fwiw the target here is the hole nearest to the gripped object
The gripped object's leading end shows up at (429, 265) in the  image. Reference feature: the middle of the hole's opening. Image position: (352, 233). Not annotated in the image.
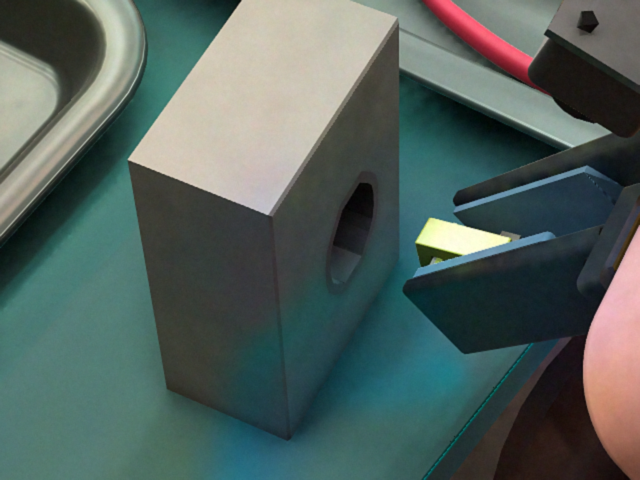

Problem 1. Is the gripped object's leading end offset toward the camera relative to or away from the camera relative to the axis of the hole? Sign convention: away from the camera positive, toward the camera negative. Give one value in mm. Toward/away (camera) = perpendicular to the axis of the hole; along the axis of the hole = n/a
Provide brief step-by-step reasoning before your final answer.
Leading end at (429, 265), hole at (352, 233)
Gap along the axis ≈ 22.2 mm
Pushed straight in, it lands at (343, 231)
Its miss has a component of 9.3 px toward the camera
Scale that way ≈ 1.22 px/mm
Offset = 9.3 / 1.22 = 7.6 mm
Answer: -7.6

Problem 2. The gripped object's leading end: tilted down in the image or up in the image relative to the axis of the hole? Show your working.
Leading end at (429, 265)
10 mm back along its center line: (469, 275)
If it were straight, that would be at (469, 280)
The difference has a component of 4.6 px up in the image
At about 4.41 px/mm, that's 4.6 / 4.41 = 1.0 mm
Its rear end leans asin(1.0 / 10) = 6° that way, so its leading end points down in the image
Answer: down

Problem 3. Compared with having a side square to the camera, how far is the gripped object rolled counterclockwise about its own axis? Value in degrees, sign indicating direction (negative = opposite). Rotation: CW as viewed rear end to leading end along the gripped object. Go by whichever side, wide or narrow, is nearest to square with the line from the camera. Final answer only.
-35

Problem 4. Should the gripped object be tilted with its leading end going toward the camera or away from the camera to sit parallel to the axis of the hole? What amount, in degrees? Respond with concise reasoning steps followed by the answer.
Leading end at (429, 265)
10 mm back along its center line: (469, 275)
If it were straight, that would be at (469, 280)
The difference has a component of 1.4 px toward the camera
At about 0.99 px/mm, that's 1.4 / 0.99 = 1.4 mm
Its rear end leans asin(1.4 / 10) = 8° that way, so its leading end points away from the camera
Answer: 8° toward

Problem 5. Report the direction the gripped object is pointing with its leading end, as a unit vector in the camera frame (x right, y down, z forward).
[-0.87, -0.23, 0.43]

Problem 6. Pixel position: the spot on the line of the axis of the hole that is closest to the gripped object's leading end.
(437, 267)
